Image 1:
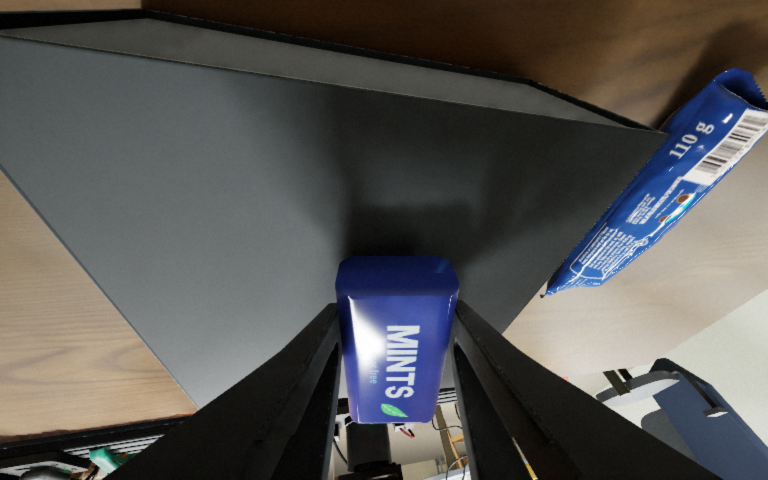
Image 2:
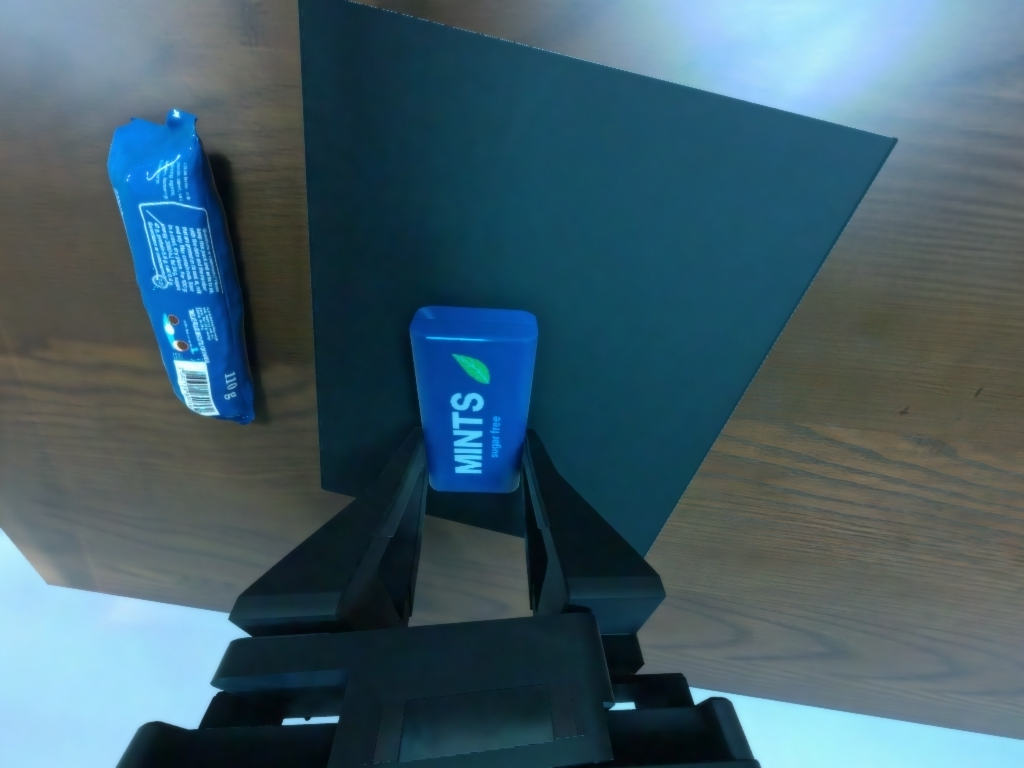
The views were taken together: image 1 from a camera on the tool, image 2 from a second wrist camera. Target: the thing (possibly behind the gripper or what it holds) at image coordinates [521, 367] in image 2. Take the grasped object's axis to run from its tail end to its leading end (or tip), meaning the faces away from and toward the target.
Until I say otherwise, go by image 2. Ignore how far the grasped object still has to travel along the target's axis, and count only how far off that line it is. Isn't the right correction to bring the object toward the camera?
Yes
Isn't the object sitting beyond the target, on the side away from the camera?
Yes
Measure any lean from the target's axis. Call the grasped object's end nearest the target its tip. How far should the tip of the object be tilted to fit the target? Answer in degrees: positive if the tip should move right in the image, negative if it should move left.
+10°
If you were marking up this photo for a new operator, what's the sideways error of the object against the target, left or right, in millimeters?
Left, 14.5 mm
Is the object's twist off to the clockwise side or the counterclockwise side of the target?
counterclockwise
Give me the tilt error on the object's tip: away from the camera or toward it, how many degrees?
Toward the camera, 9°
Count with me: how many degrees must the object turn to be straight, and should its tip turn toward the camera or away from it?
9 degrees, away from the camera.
